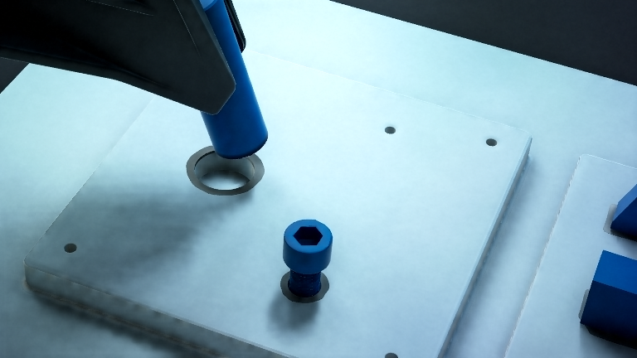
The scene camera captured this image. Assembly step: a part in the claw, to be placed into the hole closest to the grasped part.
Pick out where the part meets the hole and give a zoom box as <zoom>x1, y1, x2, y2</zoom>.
<zoom>180, 70, 320, 210</zoom>
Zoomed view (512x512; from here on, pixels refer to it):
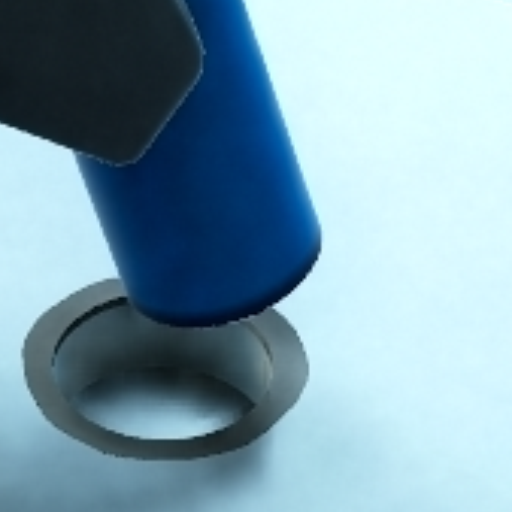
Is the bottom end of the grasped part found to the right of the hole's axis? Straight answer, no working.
Yes
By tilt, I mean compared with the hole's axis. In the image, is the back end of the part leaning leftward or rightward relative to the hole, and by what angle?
Leftward, 17°
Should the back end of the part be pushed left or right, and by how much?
Right, 17°
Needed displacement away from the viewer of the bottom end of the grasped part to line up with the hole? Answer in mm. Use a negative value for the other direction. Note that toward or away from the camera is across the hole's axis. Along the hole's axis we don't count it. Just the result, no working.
+0.4
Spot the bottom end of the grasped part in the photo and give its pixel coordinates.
(224, 263)
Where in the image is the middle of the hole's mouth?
(162, 364)
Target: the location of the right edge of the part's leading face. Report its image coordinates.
(324, 242)
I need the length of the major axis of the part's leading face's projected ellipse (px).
206
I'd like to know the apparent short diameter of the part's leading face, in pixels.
126
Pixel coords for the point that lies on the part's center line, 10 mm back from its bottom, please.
(188, 163)
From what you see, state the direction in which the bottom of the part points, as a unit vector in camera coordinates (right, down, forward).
[0.23, 0.73, 0.65]
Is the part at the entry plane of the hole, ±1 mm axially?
No
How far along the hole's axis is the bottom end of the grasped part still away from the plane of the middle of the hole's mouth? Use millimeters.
10.9 mm
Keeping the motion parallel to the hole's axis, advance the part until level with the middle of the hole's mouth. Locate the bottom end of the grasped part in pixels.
(221, 369)
